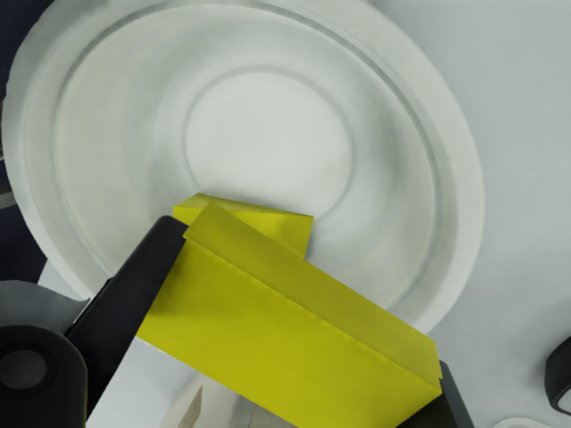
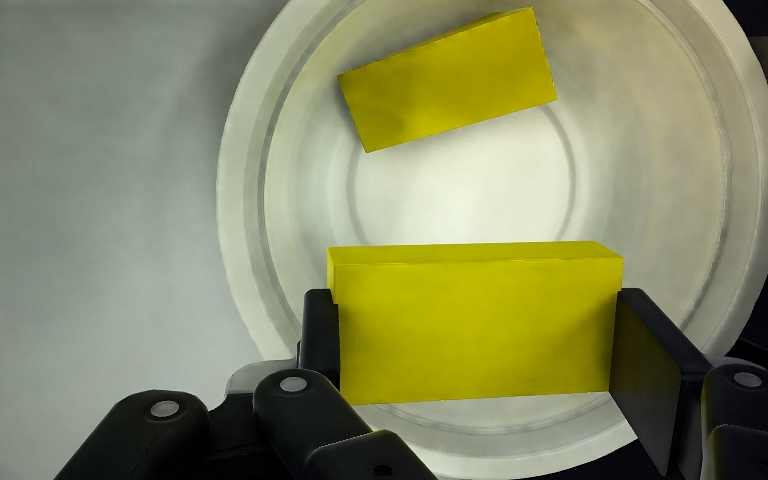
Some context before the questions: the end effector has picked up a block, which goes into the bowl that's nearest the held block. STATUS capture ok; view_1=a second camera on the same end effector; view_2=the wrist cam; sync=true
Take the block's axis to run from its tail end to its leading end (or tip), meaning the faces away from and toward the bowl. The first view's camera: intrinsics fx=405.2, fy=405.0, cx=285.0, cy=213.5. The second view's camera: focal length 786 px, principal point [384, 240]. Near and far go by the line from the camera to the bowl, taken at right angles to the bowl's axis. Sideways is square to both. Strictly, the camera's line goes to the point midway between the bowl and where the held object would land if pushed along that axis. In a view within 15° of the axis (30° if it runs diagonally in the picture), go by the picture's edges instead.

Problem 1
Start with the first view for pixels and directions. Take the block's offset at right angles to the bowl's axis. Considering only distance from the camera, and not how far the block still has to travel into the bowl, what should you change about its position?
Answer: Move it farther from the camera

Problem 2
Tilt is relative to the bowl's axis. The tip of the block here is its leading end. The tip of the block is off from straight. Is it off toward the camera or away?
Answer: away

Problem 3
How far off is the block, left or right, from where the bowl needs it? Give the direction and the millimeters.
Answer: 25.0 mm right
